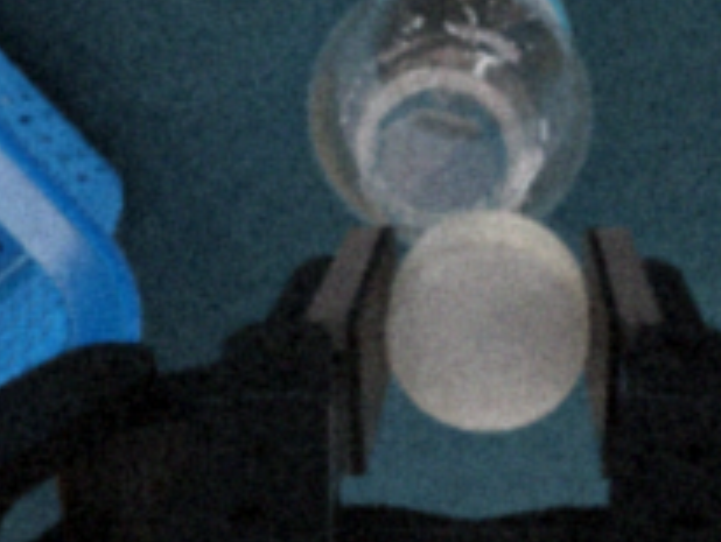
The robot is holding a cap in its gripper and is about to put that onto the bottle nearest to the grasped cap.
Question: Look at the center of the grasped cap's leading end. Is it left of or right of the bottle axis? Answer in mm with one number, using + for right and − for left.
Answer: 12.1
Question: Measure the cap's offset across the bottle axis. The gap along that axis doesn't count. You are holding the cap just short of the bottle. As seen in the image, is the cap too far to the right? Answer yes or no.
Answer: Yes
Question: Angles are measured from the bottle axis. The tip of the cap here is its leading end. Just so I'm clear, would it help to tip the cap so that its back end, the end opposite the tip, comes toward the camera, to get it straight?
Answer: No
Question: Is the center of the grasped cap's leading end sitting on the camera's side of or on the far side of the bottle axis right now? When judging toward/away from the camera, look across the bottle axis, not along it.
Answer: far side
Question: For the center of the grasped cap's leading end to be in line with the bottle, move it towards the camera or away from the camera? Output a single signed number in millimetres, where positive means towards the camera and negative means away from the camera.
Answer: 14.5
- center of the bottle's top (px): [433, 179]
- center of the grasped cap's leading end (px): [489, 303]
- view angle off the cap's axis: 18°
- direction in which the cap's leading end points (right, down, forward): [0.00, -0.18, 0.98]
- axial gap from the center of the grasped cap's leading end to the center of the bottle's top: 14.8 mm
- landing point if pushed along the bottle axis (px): [491, 268]
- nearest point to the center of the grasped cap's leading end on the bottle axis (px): [426, 208]
